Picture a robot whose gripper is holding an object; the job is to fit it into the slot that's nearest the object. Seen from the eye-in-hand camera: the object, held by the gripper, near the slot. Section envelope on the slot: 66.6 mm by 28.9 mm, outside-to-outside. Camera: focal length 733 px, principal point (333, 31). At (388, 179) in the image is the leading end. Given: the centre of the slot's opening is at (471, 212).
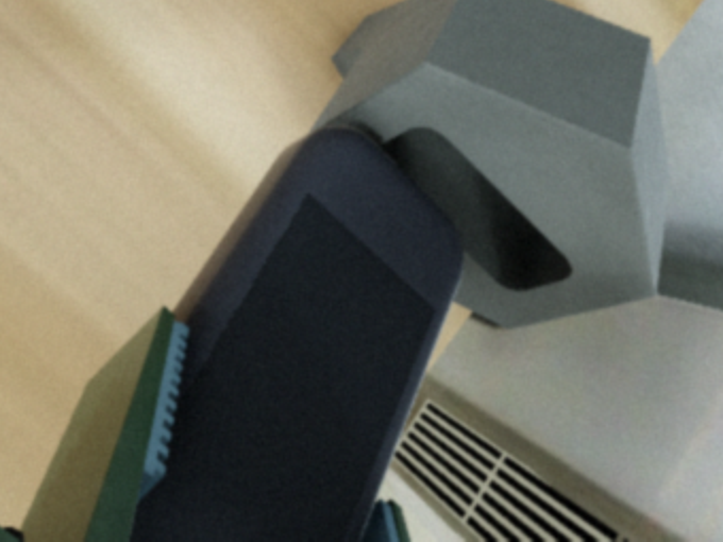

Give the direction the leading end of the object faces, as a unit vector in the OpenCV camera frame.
[0.44, -0.61, 0.67]

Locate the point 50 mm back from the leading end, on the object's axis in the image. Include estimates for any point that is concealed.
(313, 323)

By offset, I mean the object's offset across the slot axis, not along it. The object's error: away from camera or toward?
Toward the camera.

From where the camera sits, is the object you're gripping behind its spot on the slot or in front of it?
In front

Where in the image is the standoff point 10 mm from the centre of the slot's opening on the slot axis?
(461, 238)

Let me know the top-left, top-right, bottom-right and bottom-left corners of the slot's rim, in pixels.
(364, 153), (427, 119), (583, 274), (509, 294)

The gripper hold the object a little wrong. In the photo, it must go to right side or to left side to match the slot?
Right side

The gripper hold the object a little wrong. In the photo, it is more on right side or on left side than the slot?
Left side

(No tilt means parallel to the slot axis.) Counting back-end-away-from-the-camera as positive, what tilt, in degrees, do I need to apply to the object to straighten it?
-4 degrees

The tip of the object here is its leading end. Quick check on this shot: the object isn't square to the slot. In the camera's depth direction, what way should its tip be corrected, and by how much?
Away from the camera, 4°

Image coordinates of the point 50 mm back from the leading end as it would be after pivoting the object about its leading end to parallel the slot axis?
(317, 318)

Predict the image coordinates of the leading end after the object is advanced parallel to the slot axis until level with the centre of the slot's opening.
(393, 170)

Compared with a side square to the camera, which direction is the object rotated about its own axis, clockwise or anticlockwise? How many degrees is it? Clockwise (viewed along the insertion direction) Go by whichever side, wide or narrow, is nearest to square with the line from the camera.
clockwise, 25°

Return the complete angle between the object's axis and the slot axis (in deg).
4°
